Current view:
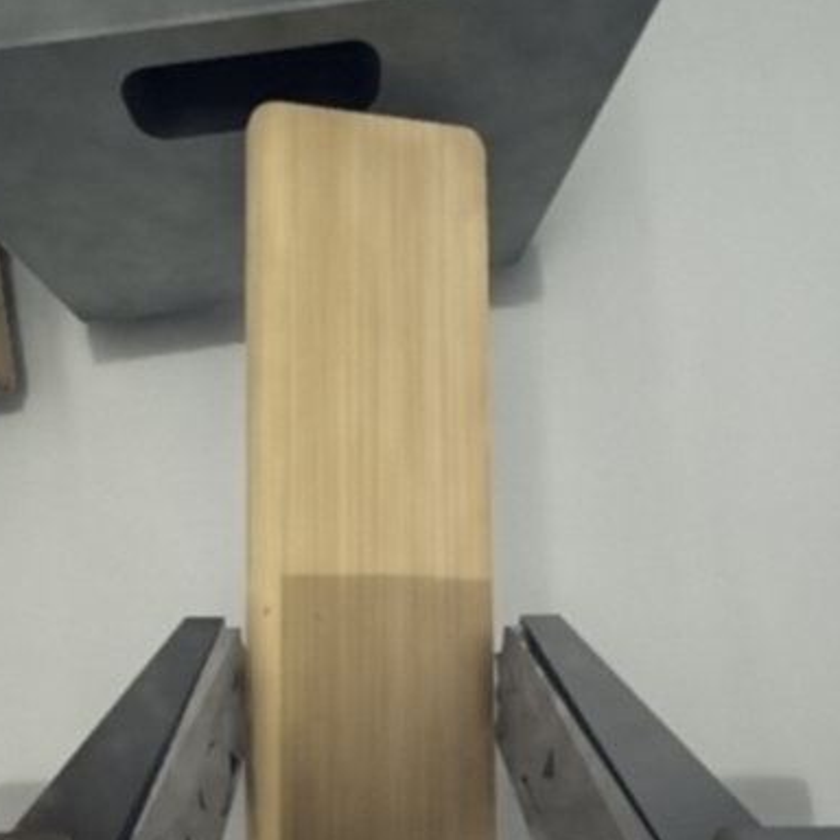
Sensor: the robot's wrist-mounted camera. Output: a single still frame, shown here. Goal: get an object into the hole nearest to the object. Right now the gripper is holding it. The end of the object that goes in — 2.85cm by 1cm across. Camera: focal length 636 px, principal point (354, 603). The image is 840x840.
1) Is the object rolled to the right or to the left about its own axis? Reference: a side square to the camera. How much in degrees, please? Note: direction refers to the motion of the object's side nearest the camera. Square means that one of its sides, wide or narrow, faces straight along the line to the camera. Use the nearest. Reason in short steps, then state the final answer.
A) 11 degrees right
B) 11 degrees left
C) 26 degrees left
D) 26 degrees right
Across its leading end, its midline runs from (247, 125) to (477, 155)
Square to the camera, that would run from (249, 143) to (483, 137)
So it's rolled about 11° to the right
=> A

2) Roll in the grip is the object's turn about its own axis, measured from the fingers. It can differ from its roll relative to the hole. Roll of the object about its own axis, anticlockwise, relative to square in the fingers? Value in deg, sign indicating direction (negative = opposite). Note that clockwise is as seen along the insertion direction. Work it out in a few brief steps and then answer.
Across its leading end, its midline runs from (247, 125) to (477, 155)
Square in the fingers, that would run from (249, 141) to (483, 139)
So it's rolled about 10° clockwise
=> -10

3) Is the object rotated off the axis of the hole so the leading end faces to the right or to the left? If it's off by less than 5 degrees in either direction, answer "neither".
Right

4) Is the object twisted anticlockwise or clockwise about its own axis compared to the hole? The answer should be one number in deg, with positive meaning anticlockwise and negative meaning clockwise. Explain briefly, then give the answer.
Across its leading end, its midline runs from (247, 125) to (477, 155)
Matched to the hole, that would run from (249, 141) to (483, 140)
So it's rolled about 10° clockwise
=> -10

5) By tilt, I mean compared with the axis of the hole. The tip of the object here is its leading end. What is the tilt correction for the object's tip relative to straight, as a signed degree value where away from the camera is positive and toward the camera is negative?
-5°

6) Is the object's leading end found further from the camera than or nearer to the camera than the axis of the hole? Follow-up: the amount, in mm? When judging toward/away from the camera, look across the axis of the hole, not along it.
3.0 mm further
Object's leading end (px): (366, 140)
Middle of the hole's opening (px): (254, 93)
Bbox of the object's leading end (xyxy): [247, 96, 481, 178]
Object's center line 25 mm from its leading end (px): (367, 344)
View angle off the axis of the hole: 53 degrees
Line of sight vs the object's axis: 51 degrees
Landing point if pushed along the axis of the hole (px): (360, 95)
